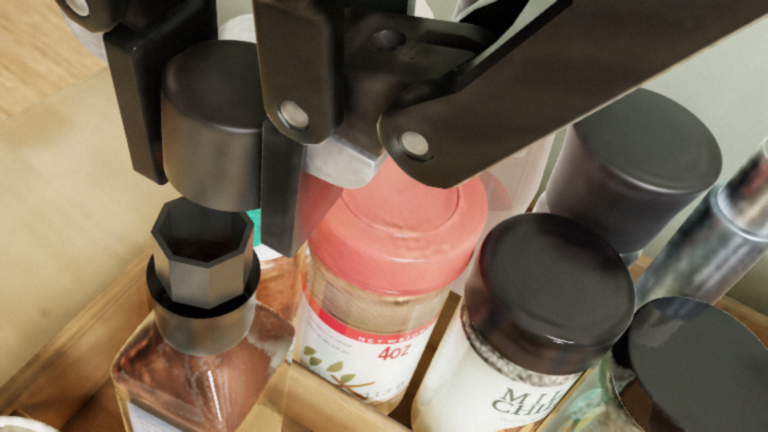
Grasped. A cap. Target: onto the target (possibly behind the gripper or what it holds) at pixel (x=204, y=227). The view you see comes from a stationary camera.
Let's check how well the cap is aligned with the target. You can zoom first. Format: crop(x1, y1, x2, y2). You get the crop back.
crop(80, 60, 400, 380)
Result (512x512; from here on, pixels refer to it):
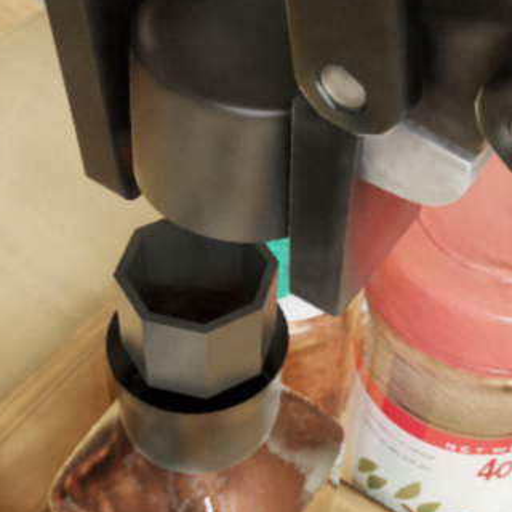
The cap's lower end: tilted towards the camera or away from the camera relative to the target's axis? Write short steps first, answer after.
If it were straight, the cap would be seen about 44° from end-on
It's seen about 48° from end-on
Its tail end leans 48 - 44 = 4° away from the camera, so its lower end points towards the camera
Answer: towards
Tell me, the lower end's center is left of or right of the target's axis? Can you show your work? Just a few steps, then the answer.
Lower end at (243, 166), target at (198, 268)
Gap along the axis ≈ 18.9 mm
Pushed straight on, it lands at (242, 262)
Its miss has a component of 43.7 px right
Scale that way ≈ 7.59 px/mm
Offset = 43.7 / 7.59 = 5.8 mm
Answer: right
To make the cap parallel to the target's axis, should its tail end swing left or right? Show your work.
Lower end at (243, 166)
20 mm back along its center line: (256, 33)
If it were straight, that would be at (245, 40)
The difference has a component of 11.3 px right
At about 9.31 px/mm, that's 11.3 / 9.31 = 1.2 mm
Its tail end leans asin(1.2 / 20) = 3° that way, so its lower end points left
Answer: left
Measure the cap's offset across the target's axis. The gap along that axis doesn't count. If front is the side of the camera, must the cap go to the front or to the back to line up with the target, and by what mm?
To the front, 1.0 mm.
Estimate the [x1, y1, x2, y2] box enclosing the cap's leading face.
[132, 98, 348, 243]
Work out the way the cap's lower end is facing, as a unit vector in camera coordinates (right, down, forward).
[-0.23, 0.68, 0.70]
